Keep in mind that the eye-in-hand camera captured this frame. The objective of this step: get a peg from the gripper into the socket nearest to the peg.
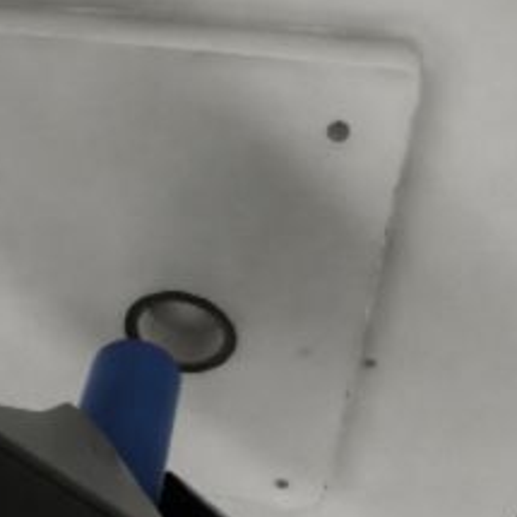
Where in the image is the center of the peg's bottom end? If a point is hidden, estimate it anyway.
[136, 374]

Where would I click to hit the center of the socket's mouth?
[180, 334]

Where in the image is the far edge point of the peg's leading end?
[128, 408]

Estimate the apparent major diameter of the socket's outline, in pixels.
88 px

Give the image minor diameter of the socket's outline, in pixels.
60 px

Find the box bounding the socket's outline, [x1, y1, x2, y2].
[136, 301, 223, 364]

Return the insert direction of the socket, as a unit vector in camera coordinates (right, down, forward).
[0.17, -0.76, 0.63]

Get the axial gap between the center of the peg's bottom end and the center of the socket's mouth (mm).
15.8 mm

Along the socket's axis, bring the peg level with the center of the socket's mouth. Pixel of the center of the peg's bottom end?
[154, 312]

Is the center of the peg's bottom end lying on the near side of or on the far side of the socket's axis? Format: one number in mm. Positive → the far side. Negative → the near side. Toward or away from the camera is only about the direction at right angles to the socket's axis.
-3.7

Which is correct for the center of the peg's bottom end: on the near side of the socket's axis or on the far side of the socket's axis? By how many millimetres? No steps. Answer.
Near side, 3.7 mm

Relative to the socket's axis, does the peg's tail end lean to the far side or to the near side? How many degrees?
Near side, 10°
